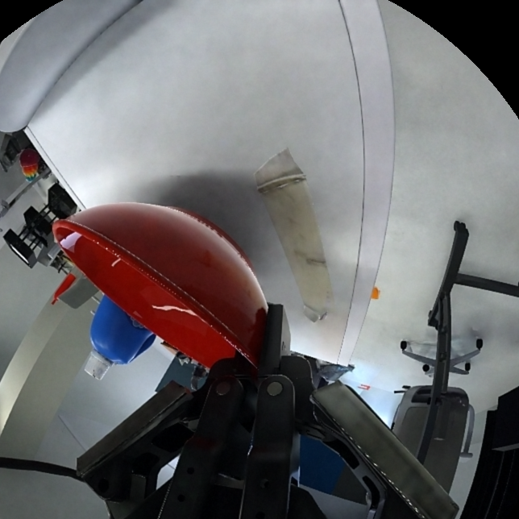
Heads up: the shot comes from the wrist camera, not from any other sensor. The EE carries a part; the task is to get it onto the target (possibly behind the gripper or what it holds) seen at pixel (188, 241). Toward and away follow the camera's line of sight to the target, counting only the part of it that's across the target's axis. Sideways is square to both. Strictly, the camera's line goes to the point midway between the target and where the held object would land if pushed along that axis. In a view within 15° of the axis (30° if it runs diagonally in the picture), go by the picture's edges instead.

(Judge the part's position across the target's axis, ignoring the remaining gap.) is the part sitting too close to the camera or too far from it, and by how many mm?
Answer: too close to the camera, 12.7 mm
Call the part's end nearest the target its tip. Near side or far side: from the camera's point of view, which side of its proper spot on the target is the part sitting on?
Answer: Near side
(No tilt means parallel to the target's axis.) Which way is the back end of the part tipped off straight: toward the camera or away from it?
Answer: The back end is tipped away from the camera.
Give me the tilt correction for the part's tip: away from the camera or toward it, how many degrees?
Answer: Away from the camera, 5.1°
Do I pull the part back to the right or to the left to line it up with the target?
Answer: left
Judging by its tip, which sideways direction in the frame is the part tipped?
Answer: Right
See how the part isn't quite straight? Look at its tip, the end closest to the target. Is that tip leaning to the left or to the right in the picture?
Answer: Right
